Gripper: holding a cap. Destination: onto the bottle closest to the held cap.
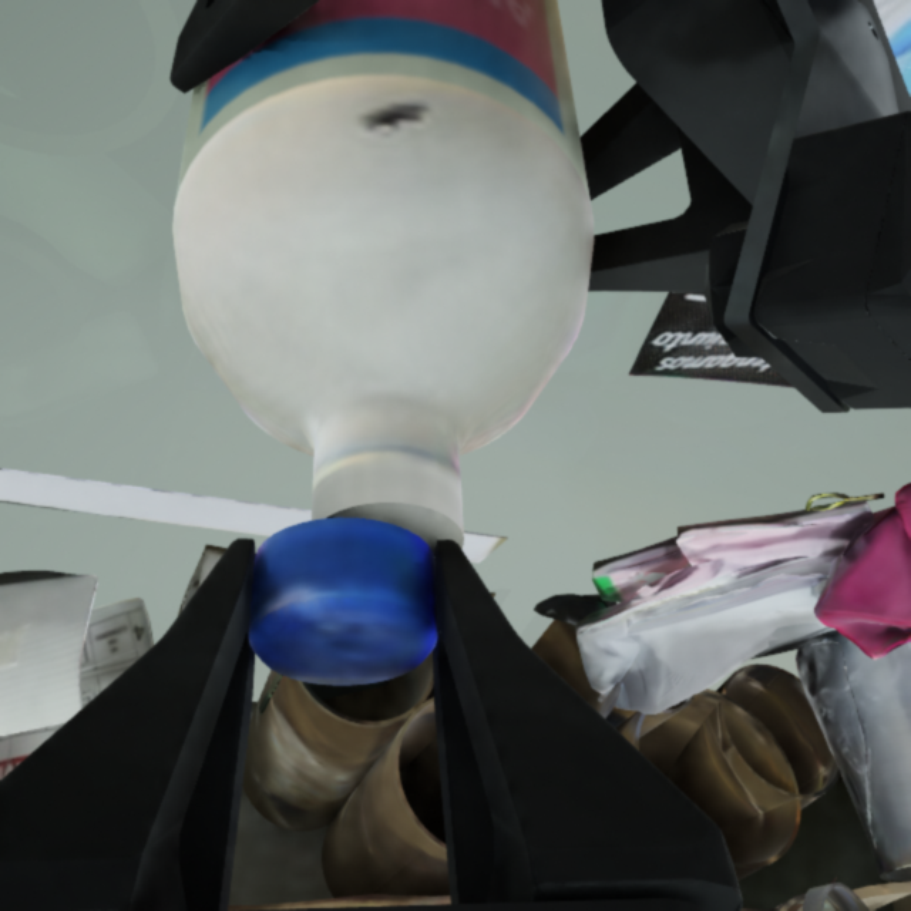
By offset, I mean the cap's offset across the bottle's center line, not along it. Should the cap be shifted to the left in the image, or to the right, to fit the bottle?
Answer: It should be shifted to the right.

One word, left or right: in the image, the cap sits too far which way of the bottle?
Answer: left

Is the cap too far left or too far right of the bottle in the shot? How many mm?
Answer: Left, 6.6 mm

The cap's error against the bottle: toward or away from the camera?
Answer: Away

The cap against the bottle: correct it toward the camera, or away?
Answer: toward the camera
